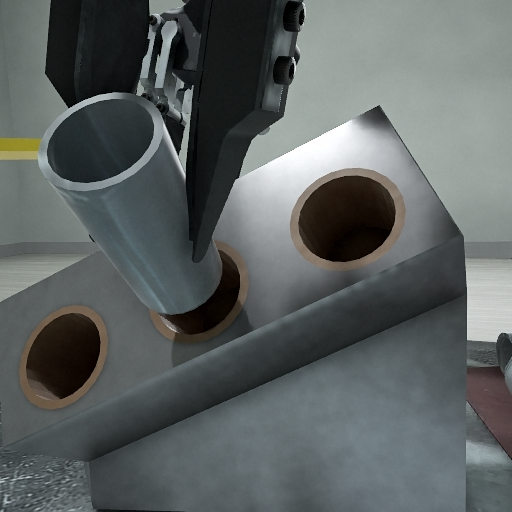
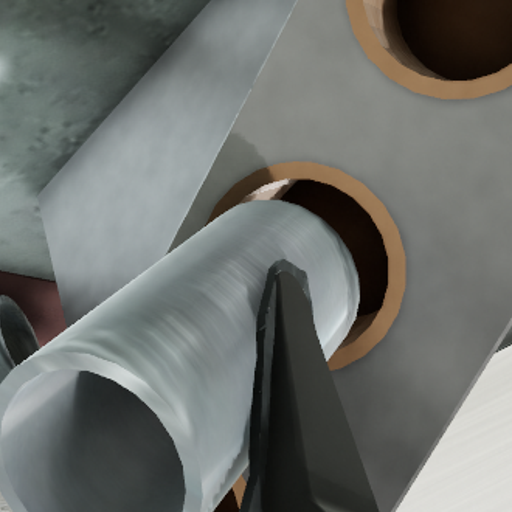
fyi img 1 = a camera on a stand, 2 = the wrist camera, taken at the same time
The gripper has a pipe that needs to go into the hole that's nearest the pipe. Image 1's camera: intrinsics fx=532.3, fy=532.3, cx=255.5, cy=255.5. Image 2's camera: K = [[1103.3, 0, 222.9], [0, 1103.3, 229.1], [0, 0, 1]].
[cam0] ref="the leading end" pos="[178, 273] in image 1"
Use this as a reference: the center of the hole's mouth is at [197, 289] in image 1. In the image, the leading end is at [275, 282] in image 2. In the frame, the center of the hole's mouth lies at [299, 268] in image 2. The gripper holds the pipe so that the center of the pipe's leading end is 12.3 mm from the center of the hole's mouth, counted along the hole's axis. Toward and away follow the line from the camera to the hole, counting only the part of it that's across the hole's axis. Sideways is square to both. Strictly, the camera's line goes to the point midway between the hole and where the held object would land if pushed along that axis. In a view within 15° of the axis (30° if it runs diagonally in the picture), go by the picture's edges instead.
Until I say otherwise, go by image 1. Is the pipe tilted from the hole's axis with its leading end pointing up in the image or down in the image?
Down

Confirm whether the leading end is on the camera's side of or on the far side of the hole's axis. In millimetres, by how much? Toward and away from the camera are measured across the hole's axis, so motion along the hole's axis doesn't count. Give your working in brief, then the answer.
Image 1: leading end at [178, 273], hole at [197, 289]
Image 2: leading end at [275, 282], hole at [299, 268]
Let g be the gap along the axis, d the offset away from image 1's camera, and s the offset downward in image 1
s ≈ -0.2 mm
In image 1 it looks 6.8 mm out along the axis: 0.57 g + 0.82 d = 6.8
In image 2 it looks 3.8 mm out along the axis: 0.28 g - 0.81 d - 0.51 s = 3.8
Solving: g = 12.4 mm, d = -0.3 mm
Final answer: Camera's side, 0.3 mm

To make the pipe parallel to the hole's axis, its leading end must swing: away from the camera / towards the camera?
Towards

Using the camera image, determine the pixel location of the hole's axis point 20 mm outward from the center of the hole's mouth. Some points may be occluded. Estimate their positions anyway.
[163, 261]

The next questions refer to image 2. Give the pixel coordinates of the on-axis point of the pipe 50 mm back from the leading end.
[105, 451]

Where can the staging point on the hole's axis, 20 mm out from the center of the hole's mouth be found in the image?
[263, 290]

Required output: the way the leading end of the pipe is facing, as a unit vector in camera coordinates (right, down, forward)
[0.39, -0.30, 0.87]

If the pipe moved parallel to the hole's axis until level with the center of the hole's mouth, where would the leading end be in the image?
[296, 270]

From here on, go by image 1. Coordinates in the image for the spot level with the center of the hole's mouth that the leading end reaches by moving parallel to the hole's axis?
[198, 289]
